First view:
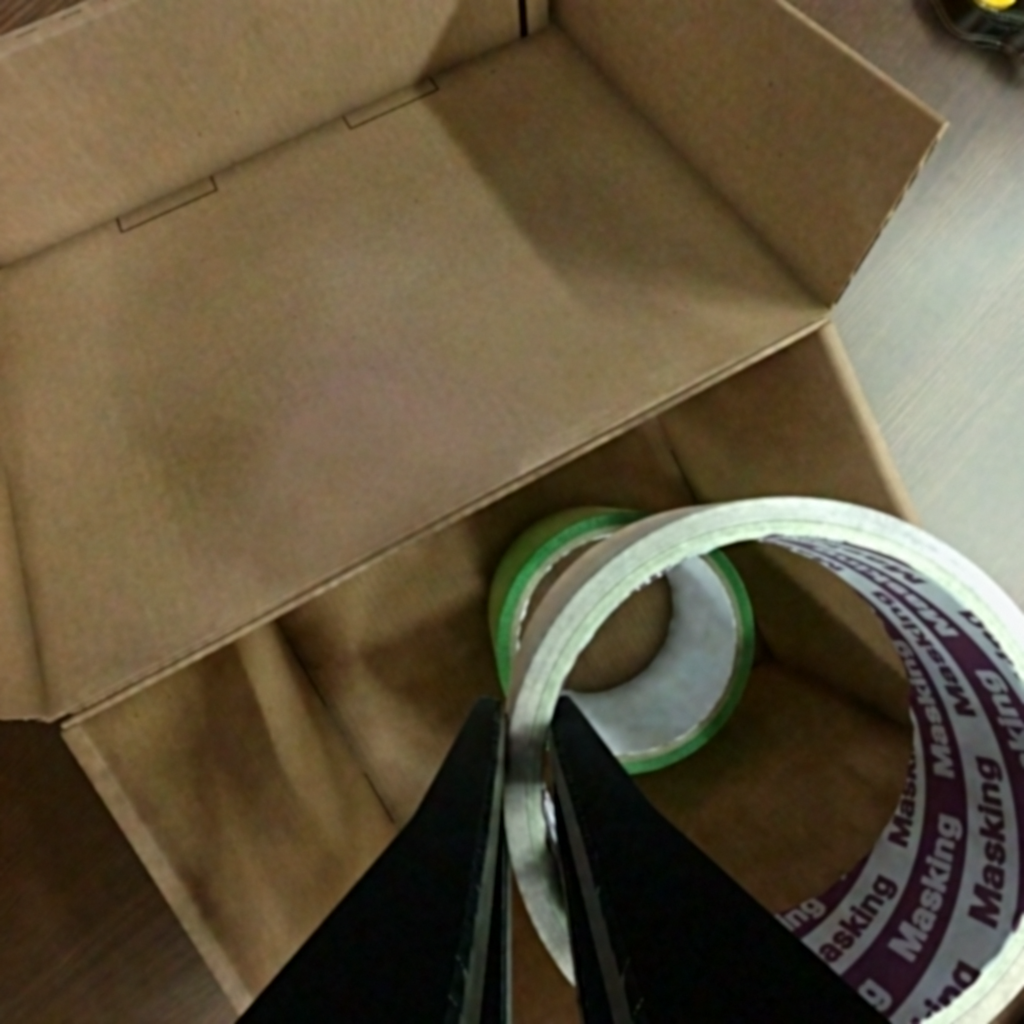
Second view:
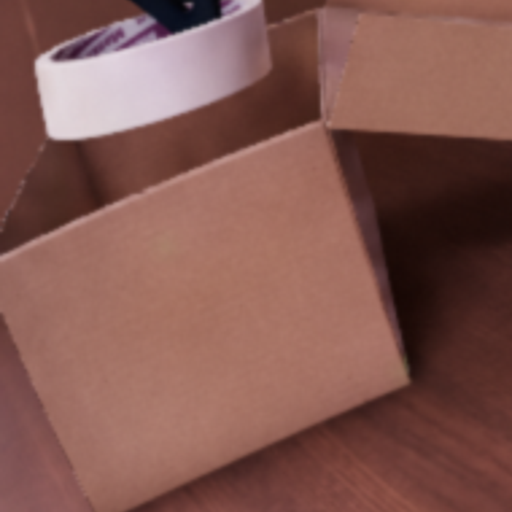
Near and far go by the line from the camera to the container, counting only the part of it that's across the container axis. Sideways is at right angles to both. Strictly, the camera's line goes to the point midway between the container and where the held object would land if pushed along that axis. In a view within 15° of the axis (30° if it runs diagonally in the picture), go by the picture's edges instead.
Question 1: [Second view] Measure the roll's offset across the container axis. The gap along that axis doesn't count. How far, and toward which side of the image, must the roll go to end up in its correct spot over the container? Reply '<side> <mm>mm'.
right 2.3mm
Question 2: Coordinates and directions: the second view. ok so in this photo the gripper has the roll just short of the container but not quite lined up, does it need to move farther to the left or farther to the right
farther to the right
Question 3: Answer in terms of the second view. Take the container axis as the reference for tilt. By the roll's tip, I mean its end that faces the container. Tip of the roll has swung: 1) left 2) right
1
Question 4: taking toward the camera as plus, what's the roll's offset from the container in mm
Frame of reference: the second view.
+26.2 mm
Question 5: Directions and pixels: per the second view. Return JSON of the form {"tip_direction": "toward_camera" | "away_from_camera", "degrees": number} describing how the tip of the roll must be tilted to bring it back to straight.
{"tip_direction": "away_from_camera", "degrees": 2}
